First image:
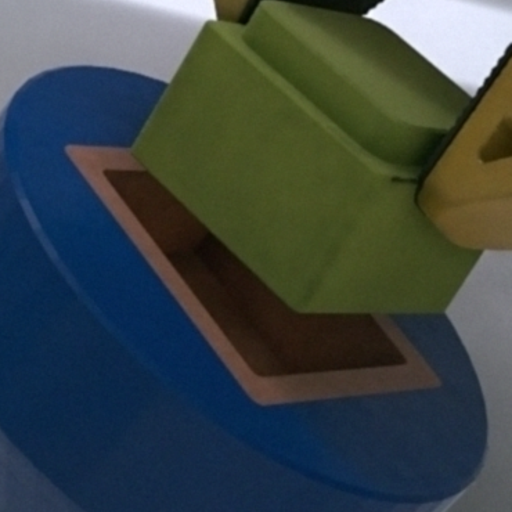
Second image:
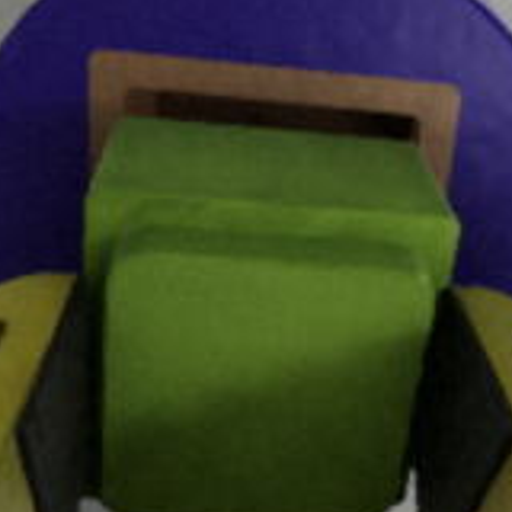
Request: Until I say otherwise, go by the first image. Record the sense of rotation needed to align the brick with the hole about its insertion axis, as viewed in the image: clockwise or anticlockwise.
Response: anticlockwise
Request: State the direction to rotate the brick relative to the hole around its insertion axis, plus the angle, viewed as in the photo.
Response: counterclockwise, 3°
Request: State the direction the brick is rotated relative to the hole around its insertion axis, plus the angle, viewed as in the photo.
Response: clockwise, 3°
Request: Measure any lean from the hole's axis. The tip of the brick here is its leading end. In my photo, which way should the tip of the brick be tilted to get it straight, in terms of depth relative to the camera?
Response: Away from the camera
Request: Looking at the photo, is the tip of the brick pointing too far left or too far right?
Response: It's pointing too far right.
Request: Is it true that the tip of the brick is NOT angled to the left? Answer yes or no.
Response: yes
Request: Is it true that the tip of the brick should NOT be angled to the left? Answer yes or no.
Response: no
